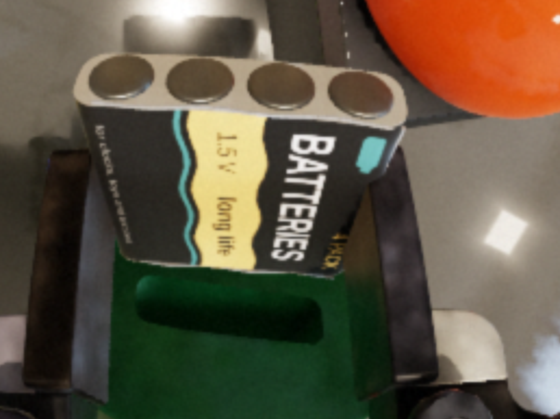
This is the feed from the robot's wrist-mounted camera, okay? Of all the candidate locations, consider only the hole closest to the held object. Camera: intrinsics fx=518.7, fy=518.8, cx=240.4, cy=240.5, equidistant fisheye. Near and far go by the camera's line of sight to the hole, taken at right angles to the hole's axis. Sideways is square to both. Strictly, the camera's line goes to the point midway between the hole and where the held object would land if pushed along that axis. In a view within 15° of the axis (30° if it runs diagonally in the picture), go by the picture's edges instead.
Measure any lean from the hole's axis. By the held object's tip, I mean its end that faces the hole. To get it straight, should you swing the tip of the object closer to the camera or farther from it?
closer
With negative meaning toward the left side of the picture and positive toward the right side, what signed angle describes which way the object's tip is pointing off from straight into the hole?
+11.0°
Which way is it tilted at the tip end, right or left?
right
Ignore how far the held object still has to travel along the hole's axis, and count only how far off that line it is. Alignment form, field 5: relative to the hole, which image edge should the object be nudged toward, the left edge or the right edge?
Right edge
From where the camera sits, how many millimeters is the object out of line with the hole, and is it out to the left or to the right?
6.5 mm, to the left
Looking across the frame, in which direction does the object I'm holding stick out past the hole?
To the left.
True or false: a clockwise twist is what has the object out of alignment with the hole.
True
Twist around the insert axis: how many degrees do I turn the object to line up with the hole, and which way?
3.7°, counterclockwise
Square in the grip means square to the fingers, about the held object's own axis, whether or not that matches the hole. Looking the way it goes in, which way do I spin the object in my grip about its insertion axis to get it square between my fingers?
Counterclockwise
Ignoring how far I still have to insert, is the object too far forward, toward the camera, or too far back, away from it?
It's too far forward.
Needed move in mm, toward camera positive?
-2.9 mm
